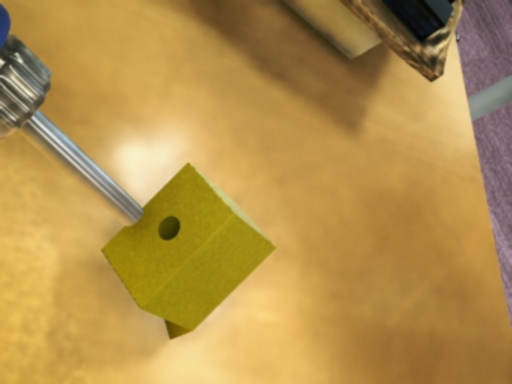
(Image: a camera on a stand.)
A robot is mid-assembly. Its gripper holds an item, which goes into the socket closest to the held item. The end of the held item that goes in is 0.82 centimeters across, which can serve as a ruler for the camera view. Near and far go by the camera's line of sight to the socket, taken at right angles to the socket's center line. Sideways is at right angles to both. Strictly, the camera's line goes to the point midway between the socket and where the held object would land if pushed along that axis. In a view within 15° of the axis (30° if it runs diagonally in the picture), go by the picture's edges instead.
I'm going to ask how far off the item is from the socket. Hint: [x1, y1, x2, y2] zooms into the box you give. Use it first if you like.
[30, 130, 230, 330]
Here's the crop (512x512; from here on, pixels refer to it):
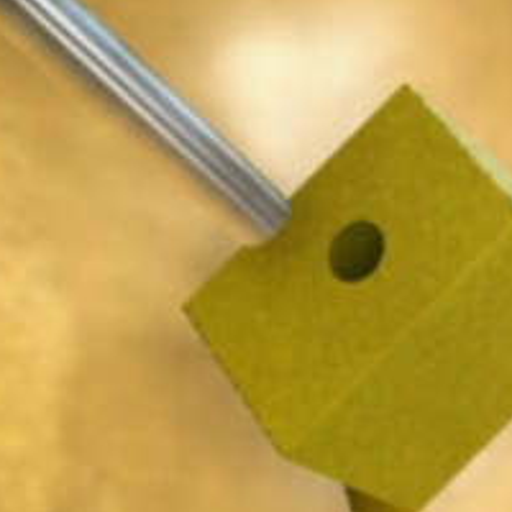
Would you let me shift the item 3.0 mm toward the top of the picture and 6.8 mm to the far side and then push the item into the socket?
No. Tilt the item's tail end 8° toward the bottom of the picture and 11° to the near side, pivoting on its leading end. Then make that move, and slide it straight in.
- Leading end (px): (264, 220)
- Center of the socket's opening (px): (356, 251)
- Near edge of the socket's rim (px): (378, 265)
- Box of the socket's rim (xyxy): [328, 220, 384, 282]
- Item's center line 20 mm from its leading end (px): (158, 124)
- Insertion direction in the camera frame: [0.42, 0.39, 0.82]
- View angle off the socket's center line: 39°
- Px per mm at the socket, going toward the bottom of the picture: 7.3
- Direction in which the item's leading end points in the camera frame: [0.47, 0.57, 0.67]
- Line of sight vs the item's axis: 54°
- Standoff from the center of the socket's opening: 26.5 mm
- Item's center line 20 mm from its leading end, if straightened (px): (161, 156)
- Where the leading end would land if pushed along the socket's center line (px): (377, 290)
